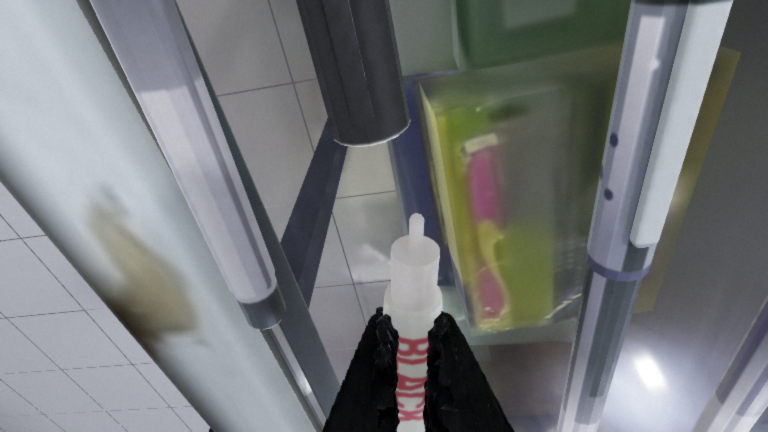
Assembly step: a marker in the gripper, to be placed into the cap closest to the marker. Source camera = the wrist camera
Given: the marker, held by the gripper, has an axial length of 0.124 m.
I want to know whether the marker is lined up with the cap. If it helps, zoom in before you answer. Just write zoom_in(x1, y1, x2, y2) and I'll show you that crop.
zoom_in(240, 40, 570, 370)
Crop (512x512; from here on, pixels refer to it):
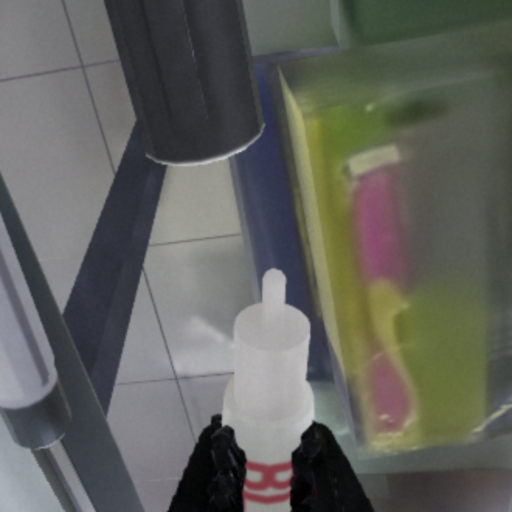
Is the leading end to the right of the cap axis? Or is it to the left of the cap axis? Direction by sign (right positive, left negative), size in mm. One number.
+3.7
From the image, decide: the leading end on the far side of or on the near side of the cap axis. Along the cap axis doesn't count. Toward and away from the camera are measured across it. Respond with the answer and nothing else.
near side
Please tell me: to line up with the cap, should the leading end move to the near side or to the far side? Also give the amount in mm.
3.4 mm to the far side
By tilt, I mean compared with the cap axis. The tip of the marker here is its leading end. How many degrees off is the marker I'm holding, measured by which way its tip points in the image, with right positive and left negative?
10°
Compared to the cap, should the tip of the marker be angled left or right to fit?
Left.
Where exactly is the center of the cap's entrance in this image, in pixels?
[204, 138]
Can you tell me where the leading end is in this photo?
[274, 270]
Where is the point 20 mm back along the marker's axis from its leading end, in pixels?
[268, 419]
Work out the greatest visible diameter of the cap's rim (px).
103
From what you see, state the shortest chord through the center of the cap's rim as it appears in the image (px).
41
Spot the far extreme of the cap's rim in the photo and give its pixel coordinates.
[202, 119]
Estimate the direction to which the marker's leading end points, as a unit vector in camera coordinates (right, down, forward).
[-0.01, -0.81, -0.58]
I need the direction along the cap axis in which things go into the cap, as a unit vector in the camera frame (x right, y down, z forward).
[-0.19, -0.80, -0.58]
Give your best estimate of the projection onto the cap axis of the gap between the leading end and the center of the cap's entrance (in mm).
12.5
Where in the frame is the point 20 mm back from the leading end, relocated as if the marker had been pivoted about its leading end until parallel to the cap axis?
[300, 416]
